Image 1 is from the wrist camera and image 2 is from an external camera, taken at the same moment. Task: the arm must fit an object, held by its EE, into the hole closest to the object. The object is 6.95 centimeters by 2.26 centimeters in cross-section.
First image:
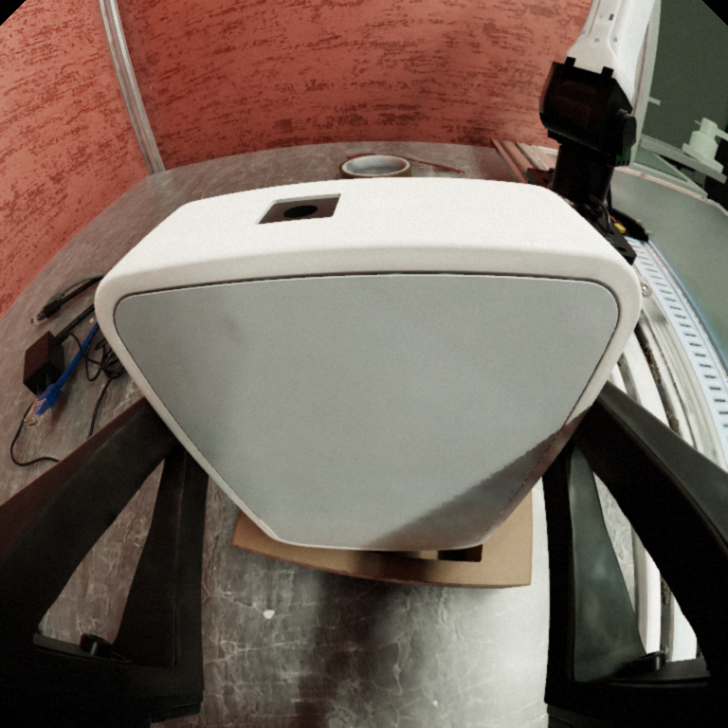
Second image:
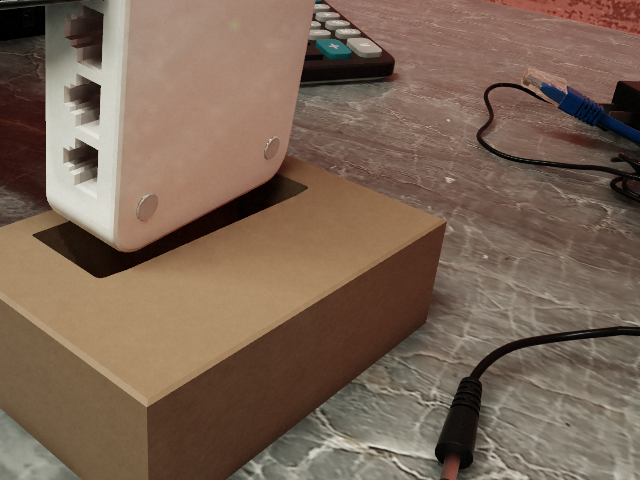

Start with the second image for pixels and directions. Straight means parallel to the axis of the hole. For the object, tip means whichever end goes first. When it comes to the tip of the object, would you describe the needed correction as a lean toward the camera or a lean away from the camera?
Toward
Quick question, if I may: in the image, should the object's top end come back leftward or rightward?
It should come back 5° leftward.
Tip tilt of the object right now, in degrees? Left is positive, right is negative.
+5°
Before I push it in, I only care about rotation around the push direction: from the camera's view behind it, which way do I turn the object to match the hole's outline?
Clockwise
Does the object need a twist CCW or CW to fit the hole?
It needs a 7° twist CW.
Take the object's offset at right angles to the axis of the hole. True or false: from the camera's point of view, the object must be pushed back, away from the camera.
False
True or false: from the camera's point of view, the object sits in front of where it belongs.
False
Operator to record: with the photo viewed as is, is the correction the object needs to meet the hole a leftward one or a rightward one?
Rightward
